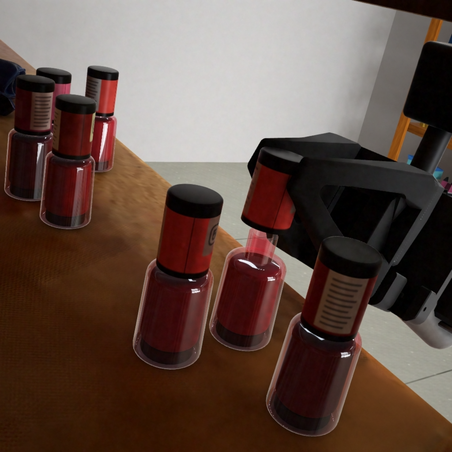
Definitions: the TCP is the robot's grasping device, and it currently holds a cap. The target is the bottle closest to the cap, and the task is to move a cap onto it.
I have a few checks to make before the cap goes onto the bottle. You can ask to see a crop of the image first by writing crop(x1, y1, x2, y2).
crop(200, 150, 330, 280)
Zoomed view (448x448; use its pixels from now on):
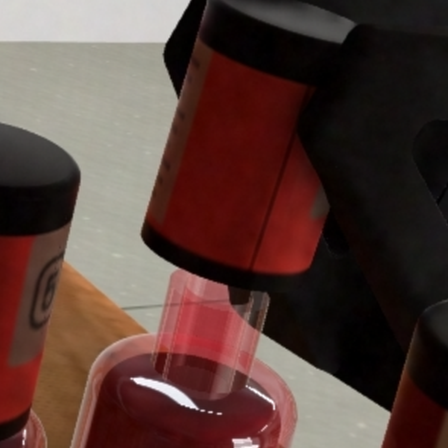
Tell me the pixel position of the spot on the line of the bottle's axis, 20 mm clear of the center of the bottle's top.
(255, 143)
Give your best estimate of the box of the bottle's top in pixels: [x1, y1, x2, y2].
[169, 266, 269, 312]
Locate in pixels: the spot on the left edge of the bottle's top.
(169, 276)
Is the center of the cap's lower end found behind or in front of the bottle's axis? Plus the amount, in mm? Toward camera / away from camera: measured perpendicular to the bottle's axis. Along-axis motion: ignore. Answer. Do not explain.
0.1 mm behind
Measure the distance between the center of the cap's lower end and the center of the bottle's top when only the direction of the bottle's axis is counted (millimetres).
4.5
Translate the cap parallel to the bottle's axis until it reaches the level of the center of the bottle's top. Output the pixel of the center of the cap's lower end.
(215, 287)
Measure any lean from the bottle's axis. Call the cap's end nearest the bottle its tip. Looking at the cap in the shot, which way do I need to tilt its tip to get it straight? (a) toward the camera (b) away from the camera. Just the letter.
b
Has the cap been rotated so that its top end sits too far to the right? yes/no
yes
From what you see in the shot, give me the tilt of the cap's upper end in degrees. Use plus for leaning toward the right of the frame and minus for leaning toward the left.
3.5°
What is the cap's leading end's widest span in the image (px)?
171
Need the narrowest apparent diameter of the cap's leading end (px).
52
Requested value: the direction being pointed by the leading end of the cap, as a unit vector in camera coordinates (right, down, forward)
[-0.26, 0.91, 0.33]
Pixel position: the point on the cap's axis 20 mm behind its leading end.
(269, 107)
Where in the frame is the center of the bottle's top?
(219, 288)
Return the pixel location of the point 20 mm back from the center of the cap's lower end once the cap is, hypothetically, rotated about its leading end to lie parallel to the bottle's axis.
(258, 108)
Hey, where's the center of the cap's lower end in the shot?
(222, 255)
